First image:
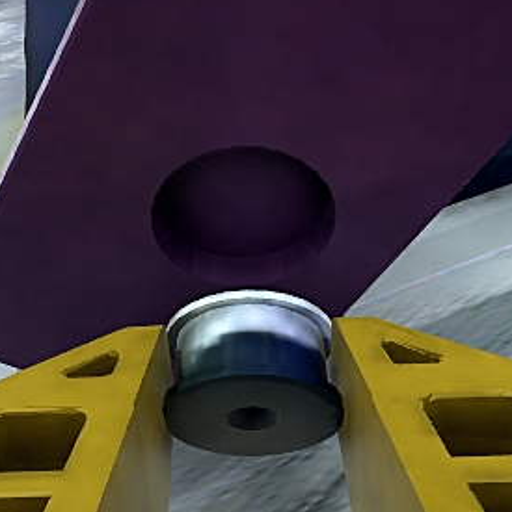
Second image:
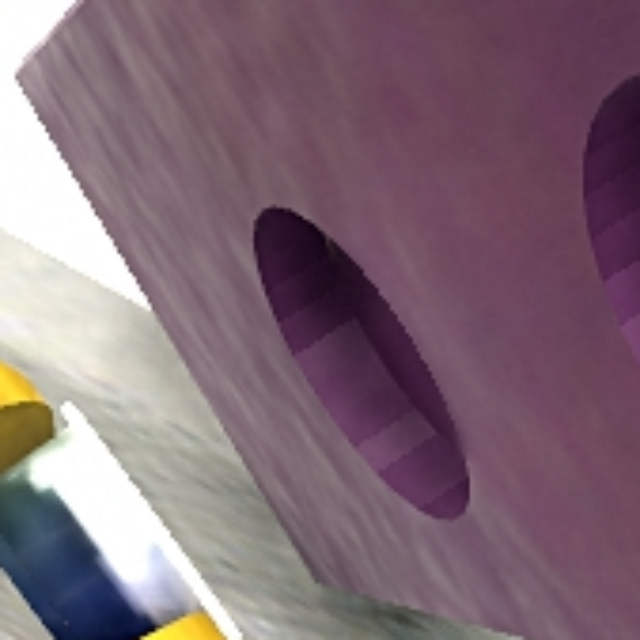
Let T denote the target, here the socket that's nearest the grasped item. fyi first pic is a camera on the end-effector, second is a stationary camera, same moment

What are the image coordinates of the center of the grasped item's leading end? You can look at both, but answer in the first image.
(249, 337)

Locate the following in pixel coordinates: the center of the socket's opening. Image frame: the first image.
(243, 221)

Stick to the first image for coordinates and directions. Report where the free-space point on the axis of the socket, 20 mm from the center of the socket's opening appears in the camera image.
(248, 326)

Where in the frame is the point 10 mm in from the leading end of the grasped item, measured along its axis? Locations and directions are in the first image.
(252, 412)

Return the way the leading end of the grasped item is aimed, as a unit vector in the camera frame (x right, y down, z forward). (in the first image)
[0.02, -0.69, 0.73]

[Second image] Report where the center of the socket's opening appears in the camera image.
(358, 368)

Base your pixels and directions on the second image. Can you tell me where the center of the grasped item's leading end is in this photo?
(156, 520)

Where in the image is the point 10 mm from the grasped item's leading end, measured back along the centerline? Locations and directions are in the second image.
(49, 597)

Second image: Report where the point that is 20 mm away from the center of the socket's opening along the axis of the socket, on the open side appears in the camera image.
(141, 508)

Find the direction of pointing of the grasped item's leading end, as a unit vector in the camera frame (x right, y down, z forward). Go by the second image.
[0.80, -0.59, 0.08]

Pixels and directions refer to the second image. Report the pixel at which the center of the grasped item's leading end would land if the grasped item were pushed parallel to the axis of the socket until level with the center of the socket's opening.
(357, 390)

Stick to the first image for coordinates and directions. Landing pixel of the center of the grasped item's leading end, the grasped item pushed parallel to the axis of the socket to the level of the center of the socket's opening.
(244, 238)

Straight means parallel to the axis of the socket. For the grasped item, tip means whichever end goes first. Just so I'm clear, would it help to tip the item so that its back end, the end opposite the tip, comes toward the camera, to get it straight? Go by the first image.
Yes

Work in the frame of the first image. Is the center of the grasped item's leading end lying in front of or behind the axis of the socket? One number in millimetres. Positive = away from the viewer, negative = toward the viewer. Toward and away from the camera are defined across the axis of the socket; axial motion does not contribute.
3.5

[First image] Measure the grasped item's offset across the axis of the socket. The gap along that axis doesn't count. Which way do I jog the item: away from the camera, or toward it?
toward

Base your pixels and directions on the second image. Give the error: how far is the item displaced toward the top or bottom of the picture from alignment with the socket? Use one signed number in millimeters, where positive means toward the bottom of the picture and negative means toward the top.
+1.4 mm
